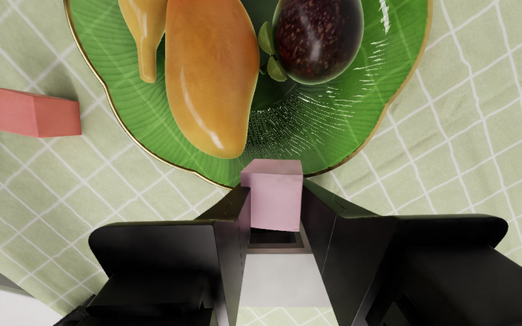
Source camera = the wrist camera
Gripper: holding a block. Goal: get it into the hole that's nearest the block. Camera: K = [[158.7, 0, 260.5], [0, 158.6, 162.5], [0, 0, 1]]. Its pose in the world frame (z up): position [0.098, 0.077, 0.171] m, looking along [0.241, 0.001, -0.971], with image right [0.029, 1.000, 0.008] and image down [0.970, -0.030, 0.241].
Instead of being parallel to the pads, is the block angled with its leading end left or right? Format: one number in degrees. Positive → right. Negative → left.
1
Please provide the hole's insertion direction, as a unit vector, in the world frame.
[1.00, 0.00, 0.00]
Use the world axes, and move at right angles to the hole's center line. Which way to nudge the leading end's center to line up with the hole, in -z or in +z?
-z
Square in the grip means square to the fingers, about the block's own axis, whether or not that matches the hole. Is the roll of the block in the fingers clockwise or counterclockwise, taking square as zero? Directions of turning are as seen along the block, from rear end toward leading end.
clockwise
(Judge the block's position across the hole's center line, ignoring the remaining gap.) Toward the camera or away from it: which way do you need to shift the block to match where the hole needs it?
Away
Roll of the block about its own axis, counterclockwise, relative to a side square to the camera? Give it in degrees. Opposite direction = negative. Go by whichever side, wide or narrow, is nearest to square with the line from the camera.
-8
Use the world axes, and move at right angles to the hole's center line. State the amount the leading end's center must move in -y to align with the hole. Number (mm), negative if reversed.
2.1
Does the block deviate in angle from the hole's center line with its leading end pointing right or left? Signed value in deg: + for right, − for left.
-1
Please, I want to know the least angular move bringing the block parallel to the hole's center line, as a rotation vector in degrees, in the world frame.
[0, 0, 1]
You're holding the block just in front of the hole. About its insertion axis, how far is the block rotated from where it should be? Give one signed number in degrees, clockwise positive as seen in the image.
+11°
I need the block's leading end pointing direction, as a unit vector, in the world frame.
[1.00, -0.01, 0.00]
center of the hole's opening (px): [269, 226]
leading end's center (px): [273, 213]
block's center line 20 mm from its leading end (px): [273, 185]
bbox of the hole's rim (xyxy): [244, 213, 296, 243]
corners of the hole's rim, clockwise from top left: [249, 213], [289, 213], [296, 243], [244, 243]
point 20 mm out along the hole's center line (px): [269, 202]
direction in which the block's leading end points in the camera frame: [0.02, 0.97, 0.24]
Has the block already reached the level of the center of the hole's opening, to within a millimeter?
no
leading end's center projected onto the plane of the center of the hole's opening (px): [273, 236]
